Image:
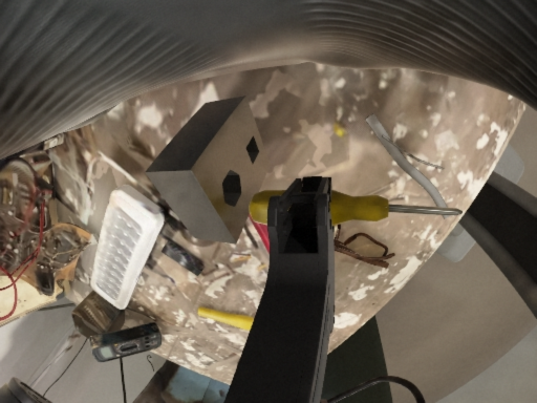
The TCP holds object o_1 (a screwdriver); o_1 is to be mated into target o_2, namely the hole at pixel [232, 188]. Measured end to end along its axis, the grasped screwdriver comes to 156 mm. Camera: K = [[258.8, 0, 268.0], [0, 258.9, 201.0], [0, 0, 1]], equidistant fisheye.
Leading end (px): (252, 208)
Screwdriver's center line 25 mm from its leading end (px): (283, 208)
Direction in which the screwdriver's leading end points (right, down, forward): [-0.94, 0.00, 0.35]
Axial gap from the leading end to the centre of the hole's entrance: 10 mm
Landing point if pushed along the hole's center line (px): (240, 207)
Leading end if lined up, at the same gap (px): (245, 188)
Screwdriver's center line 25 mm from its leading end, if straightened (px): (283, 209)
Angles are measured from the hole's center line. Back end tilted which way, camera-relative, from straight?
Away from the camera.
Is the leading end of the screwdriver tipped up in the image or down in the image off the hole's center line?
Down
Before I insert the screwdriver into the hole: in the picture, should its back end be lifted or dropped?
Dropped
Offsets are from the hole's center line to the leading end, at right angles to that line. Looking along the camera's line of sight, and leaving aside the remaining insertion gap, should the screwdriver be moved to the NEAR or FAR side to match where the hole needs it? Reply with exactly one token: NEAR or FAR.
NEAR
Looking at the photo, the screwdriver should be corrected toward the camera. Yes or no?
Yes
